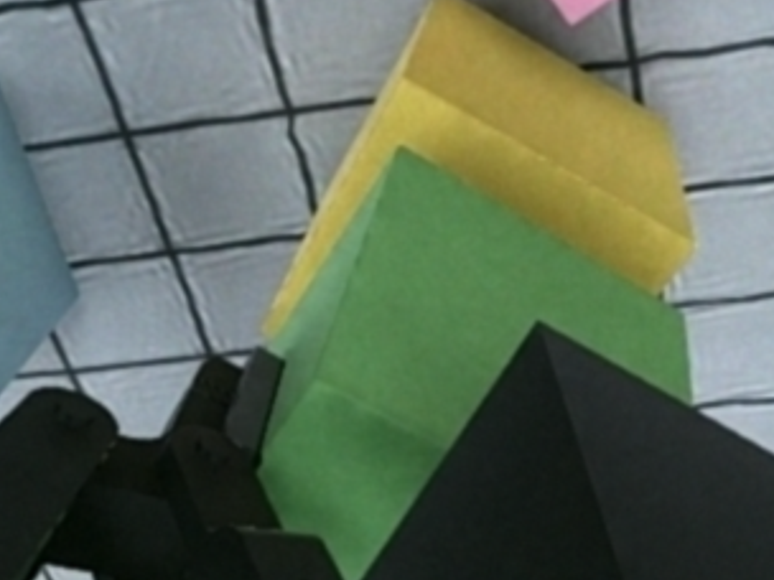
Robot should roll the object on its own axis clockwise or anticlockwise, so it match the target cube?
anticlockwise
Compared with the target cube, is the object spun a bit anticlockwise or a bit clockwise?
clockwise
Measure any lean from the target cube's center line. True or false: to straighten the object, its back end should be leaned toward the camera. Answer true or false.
true
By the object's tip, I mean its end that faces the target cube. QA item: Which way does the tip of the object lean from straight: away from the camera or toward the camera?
The tip leans 4° toward the camera.
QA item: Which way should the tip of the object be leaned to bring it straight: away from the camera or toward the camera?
The tip should be leaned 4° away from the camera.
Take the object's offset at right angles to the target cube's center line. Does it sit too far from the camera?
Yes.
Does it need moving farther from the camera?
No.
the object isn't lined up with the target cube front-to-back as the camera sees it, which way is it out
back, away from the camera
